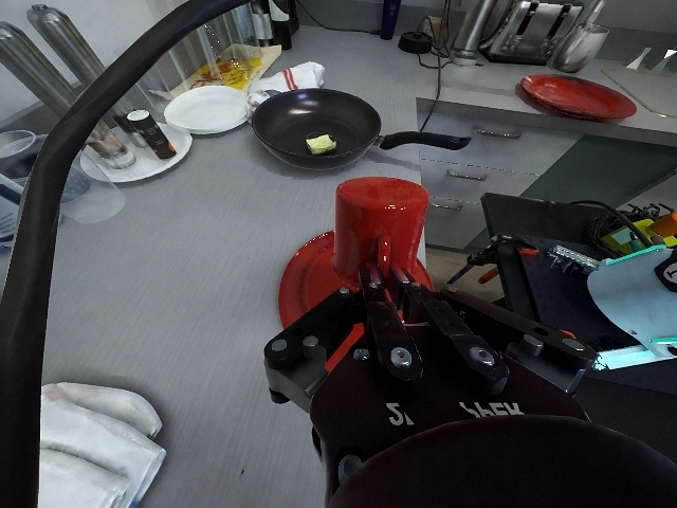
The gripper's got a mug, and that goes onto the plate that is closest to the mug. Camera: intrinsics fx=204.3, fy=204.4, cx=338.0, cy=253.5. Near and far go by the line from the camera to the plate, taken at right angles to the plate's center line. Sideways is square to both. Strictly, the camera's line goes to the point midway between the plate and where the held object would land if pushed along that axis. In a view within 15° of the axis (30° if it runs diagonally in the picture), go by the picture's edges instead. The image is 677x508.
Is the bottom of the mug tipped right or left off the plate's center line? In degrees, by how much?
right, 11.6°
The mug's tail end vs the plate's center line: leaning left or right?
left
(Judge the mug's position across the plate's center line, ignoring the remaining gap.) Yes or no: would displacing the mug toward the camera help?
No
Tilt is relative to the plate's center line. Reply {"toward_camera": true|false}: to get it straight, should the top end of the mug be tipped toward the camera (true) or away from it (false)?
{"toward_camera": true}
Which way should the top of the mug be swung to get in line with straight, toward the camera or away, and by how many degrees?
Toward the camera, 22.7°
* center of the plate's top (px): (359, 286)
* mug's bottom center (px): (372, 262)
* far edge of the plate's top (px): (373, 250)
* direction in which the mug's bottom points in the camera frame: [0.00, 0.82, 0.57]
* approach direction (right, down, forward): [-0.04, 0.50, 0.86]
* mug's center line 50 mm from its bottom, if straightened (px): (383, 235)
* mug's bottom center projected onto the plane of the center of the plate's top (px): (360, 294)
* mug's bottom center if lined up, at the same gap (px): (371, 252)
